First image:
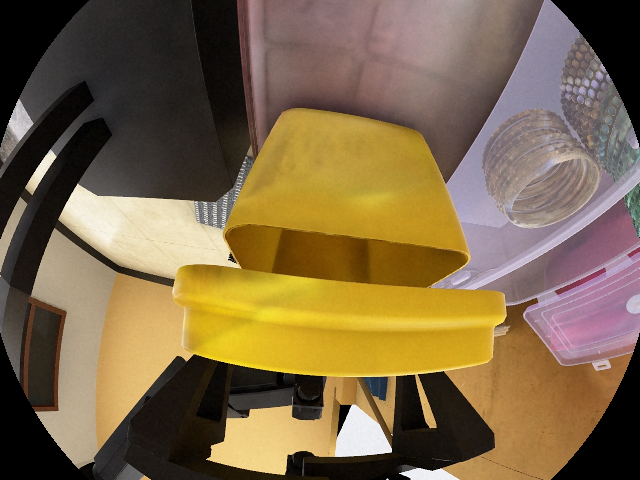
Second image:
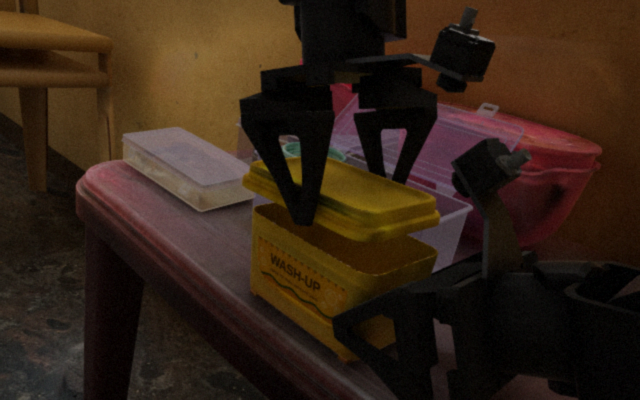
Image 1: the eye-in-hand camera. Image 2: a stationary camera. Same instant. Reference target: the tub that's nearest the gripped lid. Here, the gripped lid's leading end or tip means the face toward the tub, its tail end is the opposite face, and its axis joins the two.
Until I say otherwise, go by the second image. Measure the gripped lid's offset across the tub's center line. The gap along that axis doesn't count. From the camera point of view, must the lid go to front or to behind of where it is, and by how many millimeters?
To front, 3.5 mm

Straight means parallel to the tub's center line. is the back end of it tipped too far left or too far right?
left

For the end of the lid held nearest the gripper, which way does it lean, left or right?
left

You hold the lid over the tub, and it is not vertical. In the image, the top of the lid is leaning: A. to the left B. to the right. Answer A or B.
A

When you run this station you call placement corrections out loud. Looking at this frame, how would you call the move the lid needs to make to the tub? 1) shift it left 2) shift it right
2
